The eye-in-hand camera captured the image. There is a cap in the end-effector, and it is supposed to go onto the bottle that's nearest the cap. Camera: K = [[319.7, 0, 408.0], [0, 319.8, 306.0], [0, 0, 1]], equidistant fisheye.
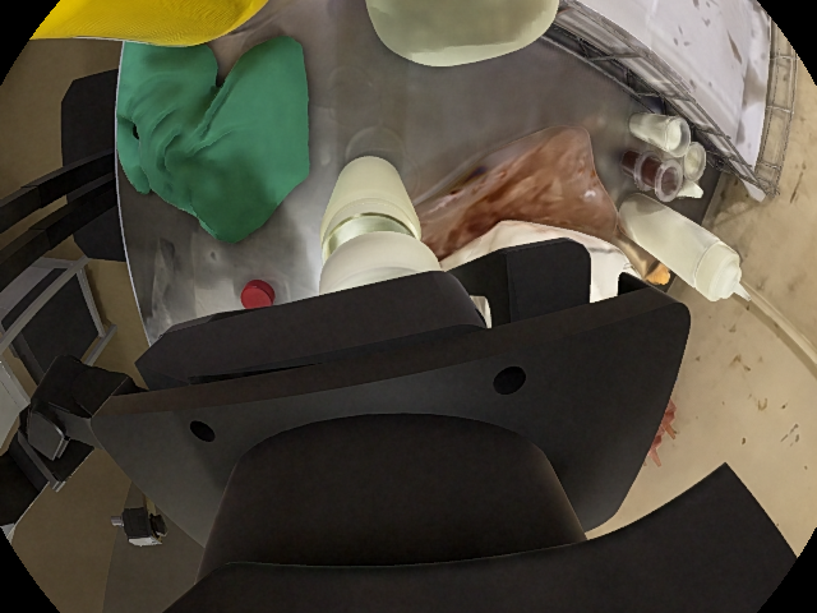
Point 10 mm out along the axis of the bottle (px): (371,269)
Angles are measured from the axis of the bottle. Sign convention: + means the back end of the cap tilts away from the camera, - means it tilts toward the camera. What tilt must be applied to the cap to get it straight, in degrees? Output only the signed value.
-7
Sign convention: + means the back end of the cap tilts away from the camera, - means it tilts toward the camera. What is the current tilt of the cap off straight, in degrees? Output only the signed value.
+7
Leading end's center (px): (381,284)
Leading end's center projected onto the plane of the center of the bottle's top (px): (379,262)
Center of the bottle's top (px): (371,259)
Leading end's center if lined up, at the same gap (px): (371,281)
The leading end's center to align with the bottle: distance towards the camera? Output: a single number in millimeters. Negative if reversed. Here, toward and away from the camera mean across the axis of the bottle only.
2.0
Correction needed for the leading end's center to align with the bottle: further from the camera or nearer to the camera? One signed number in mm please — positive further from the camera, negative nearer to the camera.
-2.0
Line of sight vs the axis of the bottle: 27°
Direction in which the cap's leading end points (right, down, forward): [-0.14, -0.67, 0.73]
